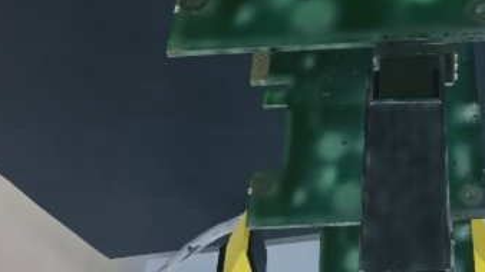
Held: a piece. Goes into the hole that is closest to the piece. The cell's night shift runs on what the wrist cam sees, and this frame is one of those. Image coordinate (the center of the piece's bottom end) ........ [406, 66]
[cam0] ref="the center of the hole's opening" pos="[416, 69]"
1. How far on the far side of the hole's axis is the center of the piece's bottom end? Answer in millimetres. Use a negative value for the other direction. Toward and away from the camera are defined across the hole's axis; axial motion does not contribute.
-5
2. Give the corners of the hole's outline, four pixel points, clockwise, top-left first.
[376, 56], [454, 52], [453, 82], [380, 86]
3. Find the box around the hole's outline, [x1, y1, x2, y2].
[376, 52, 454, 86]
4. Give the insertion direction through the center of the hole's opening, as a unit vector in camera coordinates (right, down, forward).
[-0.03, -0.77, 0.64]
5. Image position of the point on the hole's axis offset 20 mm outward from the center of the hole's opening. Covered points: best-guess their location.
[420, 165]
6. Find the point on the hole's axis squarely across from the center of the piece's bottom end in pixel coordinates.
[416, 80]
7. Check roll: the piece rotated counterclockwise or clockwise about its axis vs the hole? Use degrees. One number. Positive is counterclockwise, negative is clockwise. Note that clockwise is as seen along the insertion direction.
0
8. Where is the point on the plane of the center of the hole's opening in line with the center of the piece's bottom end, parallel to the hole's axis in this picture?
[406, 55]
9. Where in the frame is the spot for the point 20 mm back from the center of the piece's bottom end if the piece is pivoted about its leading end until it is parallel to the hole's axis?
[410, 165]
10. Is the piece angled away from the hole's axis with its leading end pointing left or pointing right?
right
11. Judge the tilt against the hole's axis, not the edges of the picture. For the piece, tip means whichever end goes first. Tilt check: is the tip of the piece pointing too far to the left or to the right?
right
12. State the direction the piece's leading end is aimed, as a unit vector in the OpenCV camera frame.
[0.00, -0.76, 0.65]
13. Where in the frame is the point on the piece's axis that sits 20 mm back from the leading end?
[406, 165]
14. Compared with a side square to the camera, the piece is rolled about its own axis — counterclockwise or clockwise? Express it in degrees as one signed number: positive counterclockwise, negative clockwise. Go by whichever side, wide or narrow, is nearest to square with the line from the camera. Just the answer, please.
3
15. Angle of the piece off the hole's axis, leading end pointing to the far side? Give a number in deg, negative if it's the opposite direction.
1
